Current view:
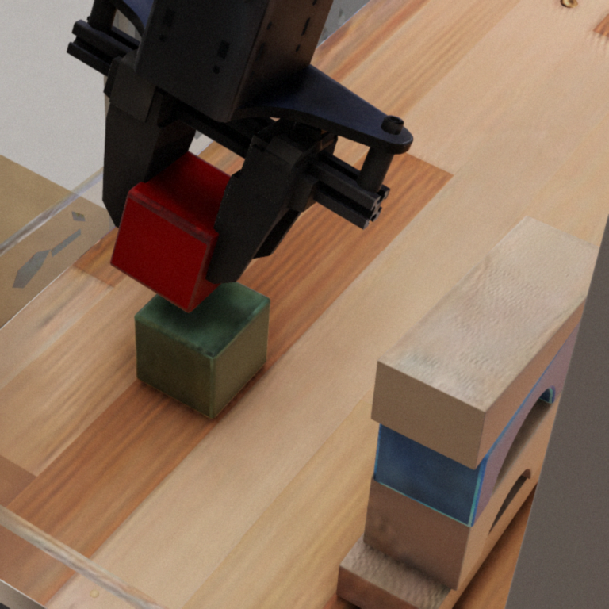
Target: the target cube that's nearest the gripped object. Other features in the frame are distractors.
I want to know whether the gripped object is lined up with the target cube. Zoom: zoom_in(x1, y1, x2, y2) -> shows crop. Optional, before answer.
zoom_in(0, 60, 320, 380)
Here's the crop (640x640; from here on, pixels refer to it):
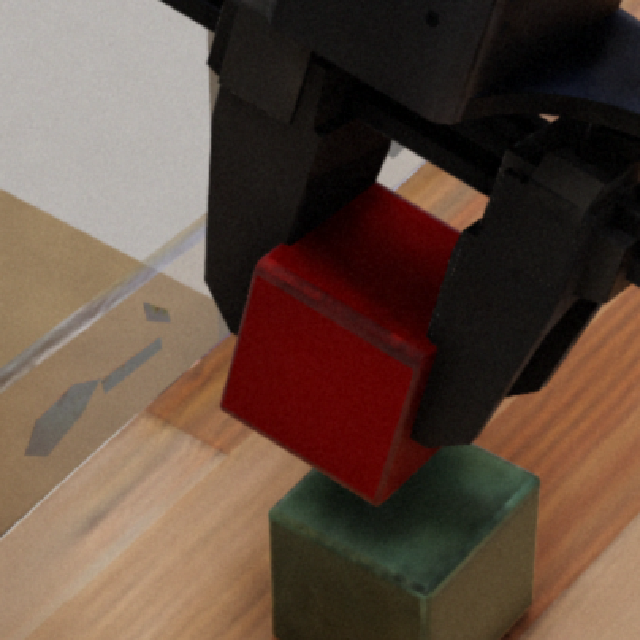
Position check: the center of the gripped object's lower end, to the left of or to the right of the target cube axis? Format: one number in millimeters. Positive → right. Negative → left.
-8
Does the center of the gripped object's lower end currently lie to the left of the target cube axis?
yes
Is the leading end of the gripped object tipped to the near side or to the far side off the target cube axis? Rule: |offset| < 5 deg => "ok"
ok
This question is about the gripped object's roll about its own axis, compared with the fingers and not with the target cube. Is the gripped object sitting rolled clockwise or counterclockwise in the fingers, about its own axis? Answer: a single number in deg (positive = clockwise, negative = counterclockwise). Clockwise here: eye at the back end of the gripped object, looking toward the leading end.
-1
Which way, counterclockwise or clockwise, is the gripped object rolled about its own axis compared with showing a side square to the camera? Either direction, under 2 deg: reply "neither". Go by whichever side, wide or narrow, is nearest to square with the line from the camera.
clockwise
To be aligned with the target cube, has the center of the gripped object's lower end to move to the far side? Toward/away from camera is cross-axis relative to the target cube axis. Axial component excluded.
no
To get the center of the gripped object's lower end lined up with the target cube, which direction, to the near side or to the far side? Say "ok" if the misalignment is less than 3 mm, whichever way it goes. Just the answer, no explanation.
near side
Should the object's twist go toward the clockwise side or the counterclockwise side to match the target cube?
clockwise
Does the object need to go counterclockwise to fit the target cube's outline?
No
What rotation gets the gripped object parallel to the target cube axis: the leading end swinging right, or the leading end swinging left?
right
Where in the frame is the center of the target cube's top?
[405, 492]
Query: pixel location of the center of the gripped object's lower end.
[350, 412]
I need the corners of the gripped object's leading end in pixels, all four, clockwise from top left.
[215, 413], [327, 318], [481, 412], [375, 512]
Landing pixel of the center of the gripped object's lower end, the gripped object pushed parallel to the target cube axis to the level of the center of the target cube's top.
[350, 461]
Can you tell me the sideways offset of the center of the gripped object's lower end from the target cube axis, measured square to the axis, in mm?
10
